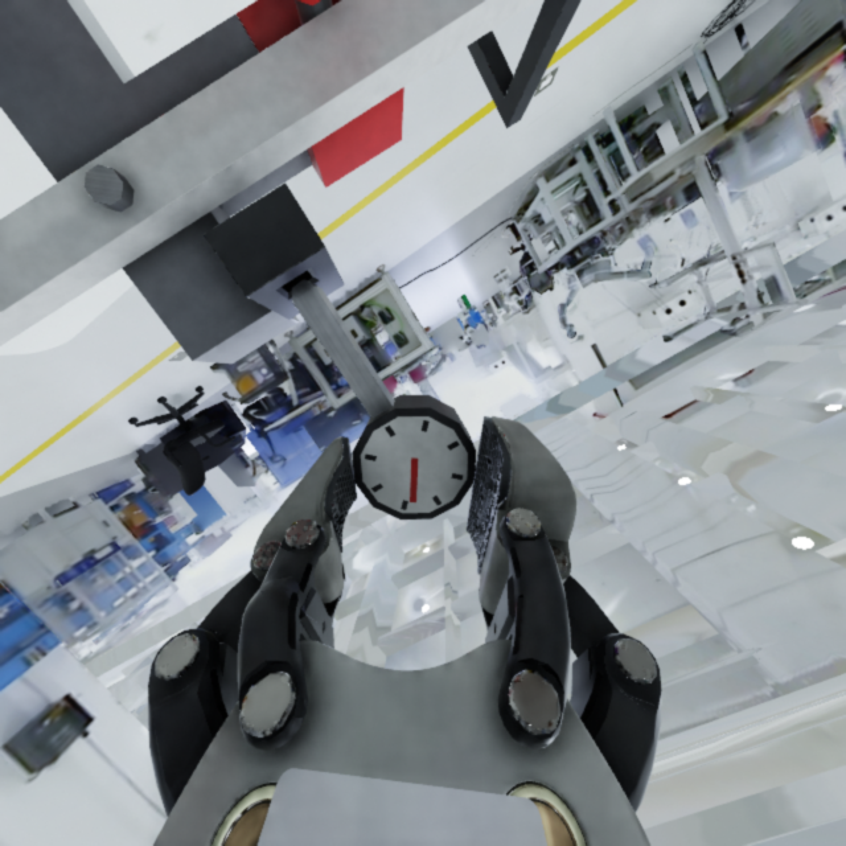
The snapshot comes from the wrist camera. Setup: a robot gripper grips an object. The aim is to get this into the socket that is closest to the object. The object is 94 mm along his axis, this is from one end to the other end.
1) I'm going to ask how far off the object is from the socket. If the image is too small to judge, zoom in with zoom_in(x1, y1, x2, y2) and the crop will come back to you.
zoom_in(240, 230, 380, 370)
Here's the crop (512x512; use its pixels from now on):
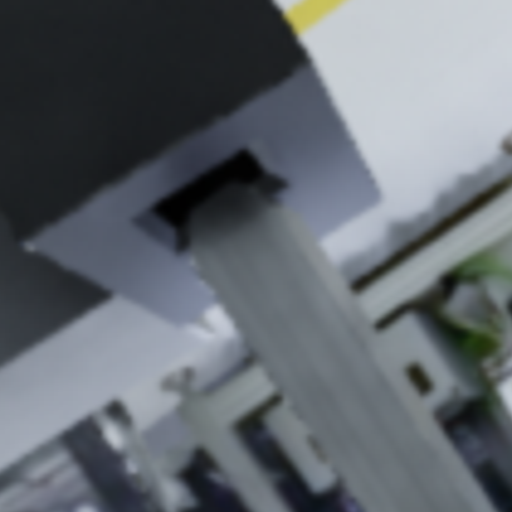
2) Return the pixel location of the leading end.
(220, 197)
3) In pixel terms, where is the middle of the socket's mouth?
(215, 200)
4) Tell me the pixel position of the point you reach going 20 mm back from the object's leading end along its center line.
(352, 393)
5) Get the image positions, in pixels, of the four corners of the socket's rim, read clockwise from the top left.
(136, 218), (255, 143), (286, 184), (180, 251)
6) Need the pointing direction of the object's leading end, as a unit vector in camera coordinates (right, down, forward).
[-0.52, -0.81, -0.26]
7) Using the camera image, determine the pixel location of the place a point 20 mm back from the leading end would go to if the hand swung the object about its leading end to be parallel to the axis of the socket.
(349, 392)
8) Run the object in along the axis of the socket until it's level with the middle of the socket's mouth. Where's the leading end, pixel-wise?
(211, 184)
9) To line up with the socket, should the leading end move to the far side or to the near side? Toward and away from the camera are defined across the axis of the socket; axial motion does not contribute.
Far side
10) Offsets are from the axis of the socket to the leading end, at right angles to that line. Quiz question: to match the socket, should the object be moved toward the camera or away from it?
Away from it
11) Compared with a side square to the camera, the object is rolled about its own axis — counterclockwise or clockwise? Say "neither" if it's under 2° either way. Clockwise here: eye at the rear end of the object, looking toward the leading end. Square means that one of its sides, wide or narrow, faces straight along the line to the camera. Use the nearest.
Counterclockwise
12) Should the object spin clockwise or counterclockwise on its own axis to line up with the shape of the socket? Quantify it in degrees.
9° clockwise
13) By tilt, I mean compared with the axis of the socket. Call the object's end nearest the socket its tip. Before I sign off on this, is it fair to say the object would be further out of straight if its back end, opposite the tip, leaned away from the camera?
Yes
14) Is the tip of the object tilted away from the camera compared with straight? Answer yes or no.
no
